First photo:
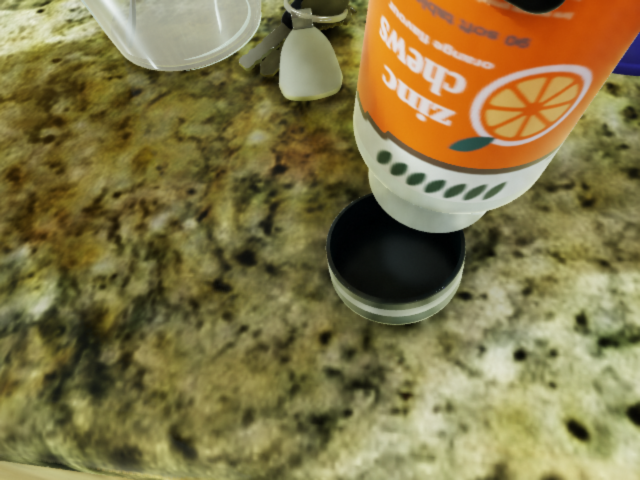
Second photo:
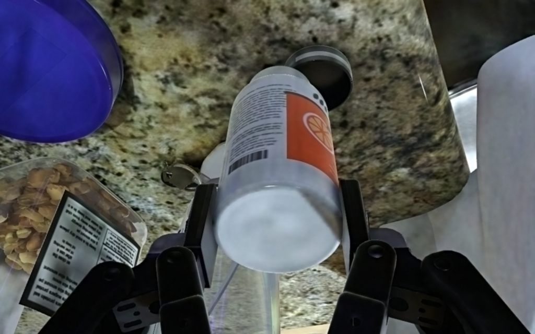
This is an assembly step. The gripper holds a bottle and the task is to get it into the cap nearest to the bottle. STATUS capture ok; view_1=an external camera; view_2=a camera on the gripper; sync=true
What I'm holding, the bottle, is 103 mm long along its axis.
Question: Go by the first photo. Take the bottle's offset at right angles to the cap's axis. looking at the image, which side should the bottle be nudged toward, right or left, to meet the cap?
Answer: left
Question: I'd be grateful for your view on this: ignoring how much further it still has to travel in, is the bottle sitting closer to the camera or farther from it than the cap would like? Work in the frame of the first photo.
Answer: farther
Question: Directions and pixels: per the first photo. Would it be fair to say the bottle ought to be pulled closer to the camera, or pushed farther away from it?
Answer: pulled
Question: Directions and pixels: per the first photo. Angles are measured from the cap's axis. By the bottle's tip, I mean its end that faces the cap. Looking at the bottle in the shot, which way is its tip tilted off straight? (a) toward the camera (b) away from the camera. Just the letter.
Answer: b
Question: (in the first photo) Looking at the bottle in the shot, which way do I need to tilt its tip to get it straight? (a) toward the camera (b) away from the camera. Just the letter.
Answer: a
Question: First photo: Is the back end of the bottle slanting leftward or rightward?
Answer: It slants rightward.
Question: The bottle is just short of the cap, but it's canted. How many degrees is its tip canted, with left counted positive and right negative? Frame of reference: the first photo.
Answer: +10°
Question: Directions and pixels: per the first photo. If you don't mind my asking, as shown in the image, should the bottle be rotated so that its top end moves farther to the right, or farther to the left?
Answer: Its top end should move 10° farther to the left.
